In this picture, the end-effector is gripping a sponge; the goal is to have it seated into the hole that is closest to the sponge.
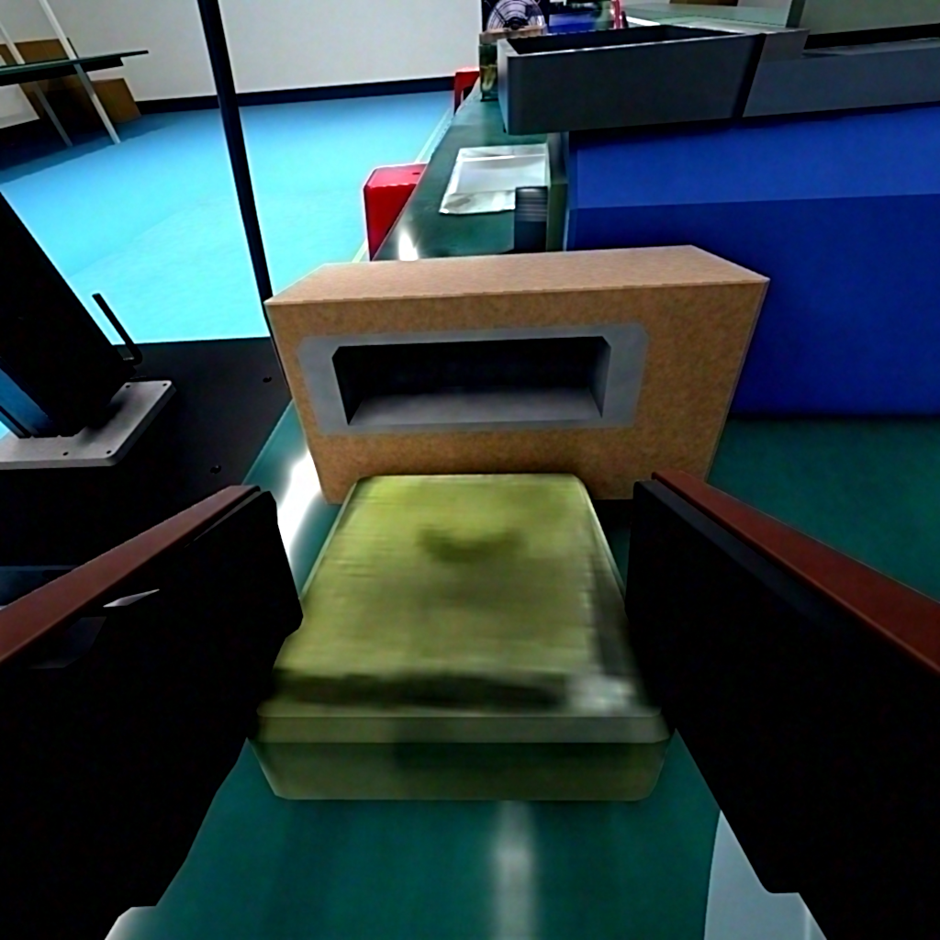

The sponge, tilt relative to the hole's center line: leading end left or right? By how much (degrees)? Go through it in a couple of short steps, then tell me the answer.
Leading end at x=467, y=498
50 mm back along its center line: x=461, y=674
If it were straight, that would be at x=454, y=692
The difference has a component of 5.2 px right
At about 6.27 px/mm, that's 5.2 / 6.27 = 0.8 mm
Its rear end leans asin(0.8 / 50) = 1° that way, so its leading end points left
=> 1° left
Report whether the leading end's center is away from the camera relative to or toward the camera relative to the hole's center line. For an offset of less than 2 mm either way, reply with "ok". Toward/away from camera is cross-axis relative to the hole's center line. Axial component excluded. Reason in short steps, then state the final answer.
Leading end at x=467, y=498, hole at x=470, y=384
Gap along the axis ≈ 2.6 mm
Pushed straight in, it lands at x=468, y=492
Its miss has a component of 107.7 px away from the camera
Scale that way ≈ 3.55 px/mm
Offset = 107.7 / 3.55 = 30.3 mm
=> Away
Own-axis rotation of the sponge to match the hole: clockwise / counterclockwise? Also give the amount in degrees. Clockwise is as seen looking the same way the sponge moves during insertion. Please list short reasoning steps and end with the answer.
Across its leading end, its midline runs from x=362, y=500 to x=574, y=497
Matched to the hole, that would run from x=362, y=502 to x=574, y=495
So it's rolled about 1° clockwise
=> 1° counterclockwise
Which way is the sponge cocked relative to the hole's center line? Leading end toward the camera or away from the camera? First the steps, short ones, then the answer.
Leading end at x=467, y=498
50 mm back along its center line: x=461, y=674
If it were straight, that would be at x=454, y=692
The difference has a component of 16.7 px toward the camera
At about 3.38 px/mm, that's 16.7 / 3.38 = 4.9 mm
Its rear end leans asin(4.9 / 50) = 6° that way, so its leading end points away from the camera
=> Away
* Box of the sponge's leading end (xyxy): [357, 470, 577, 524]
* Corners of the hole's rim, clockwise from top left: x=329, y=346, x=612, y=335, x=601, y=418, x=348, y=425
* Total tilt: 6°
